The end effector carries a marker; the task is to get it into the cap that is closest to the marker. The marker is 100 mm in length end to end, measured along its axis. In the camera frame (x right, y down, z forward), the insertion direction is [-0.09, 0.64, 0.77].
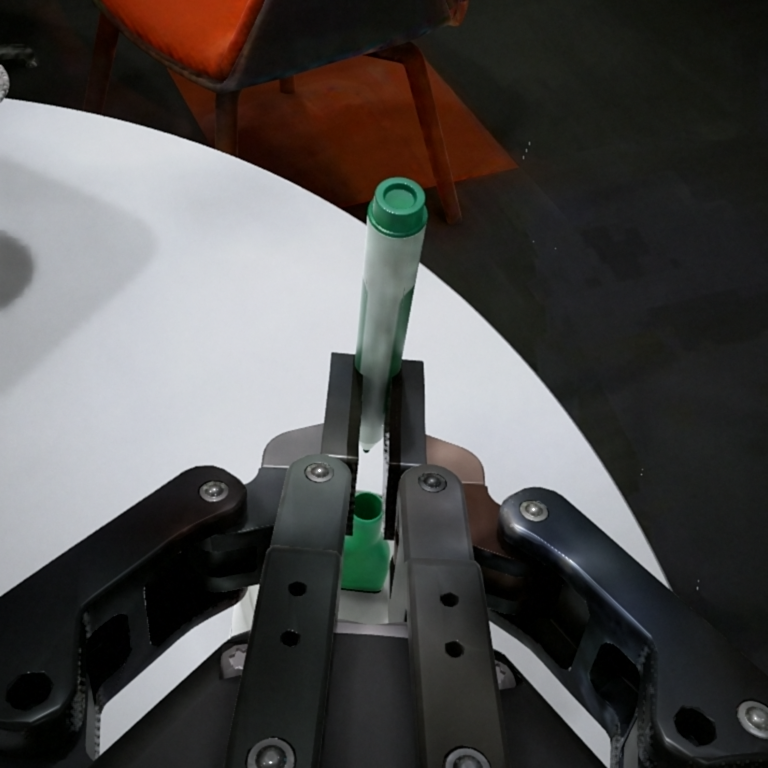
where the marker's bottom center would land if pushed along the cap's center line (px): (358,506)
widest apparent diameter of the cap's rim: 32 px
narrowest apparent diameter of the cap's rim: 27 px
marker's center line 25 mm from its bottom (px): (371,409)
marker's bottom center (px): (365,453)
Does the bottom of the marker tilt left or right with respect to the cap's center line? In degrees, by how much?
0°
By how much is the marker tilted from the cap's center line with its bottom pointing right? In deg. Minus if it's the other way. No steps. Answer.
0
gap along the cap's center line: 27.3 mm
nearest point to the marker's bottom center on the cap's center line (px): (374,453)
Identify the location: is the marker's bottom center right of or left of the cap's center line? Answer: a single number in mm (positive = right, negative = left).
-2.3
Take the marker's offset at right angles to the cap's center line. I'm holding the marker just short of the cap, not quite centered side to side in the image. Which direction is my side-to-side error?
Leftward.
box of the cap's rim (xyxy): [350, 493, 382, 520]
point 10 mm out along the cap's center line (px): (369,488)
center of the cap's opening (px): (366,506)
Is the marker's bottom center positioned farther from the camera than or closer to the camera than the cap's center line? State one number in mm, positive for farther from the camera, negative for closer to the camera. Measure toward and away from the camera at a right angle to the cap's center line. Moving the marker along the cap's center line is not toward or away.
-0.4
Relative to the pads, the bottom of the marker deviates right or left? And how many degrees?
0°
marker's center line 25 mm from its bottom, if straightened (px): (373,395)
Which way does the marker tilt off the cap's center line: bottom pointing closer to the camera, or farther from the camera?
farther
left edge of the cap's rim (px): (350,504)
